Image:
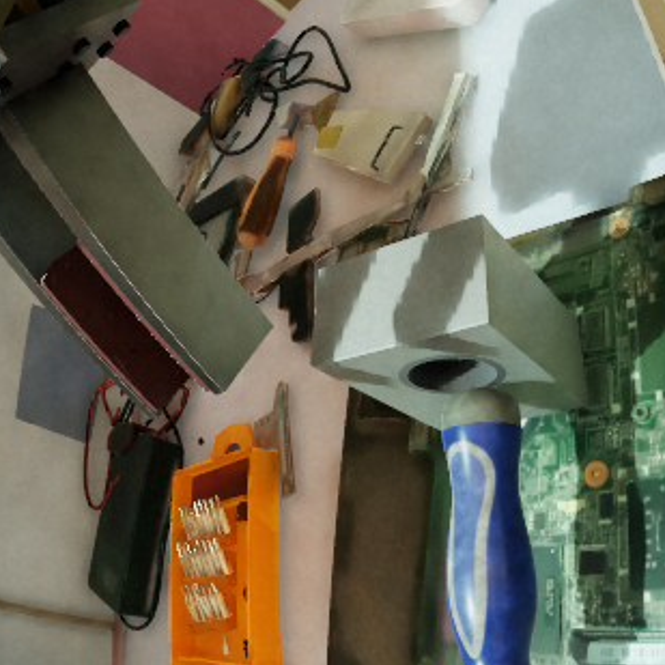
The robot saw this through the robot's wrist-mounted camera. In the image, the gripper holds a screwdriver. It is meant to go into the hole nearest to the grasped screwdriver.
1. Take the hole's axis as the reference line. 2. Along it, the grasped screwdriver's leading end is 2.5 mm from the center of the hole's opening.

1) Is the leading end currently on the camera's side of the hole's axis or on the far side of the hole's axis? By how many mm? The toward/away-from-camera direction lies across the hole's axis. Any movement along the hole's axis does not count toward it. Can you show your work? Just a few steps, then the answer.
Leading end at [479, 390], hole at [452, 376]
Gap along the axis ≈ 2.5 mm
Pushed straight in, it lands at [479, 382]
Its miss has a component of 7.5 px away from the camera
Scale that way ≈ 1.26 px/mm
Offset = 7.5 / 1.26 = 6.0 mm
Answer: Far side, 6.0 mm

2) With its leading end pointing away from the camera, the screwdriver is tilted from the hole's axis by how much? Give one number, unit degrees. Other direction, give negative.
-4

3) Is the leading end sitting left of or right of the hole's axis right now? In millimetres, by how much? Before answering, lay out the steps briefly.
Leading end at [479, 390], hole at [452, 376]
Gap along the axis ≈ 2.5 mm
Pushed straight in, it lands at [479, 382]
Its miss has a component of 26.9 px right
Scale that way ≈ 3.49 px/mm
Offset = 26.9 / 3.49 = 7.7 mm
Answer: Right, 7.7 mm

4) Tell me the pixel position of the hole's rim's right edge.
[497, 374]

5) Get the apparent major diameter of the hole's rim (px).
90 px

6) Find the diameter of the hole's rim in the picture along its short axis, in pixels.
33 px

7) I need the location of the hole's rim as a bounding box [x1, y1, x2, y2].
[407, 358, 496, 391]

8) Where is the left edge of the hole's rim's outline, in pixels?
[407, 377]

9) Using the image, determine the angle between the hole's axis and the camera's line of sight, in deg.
68°
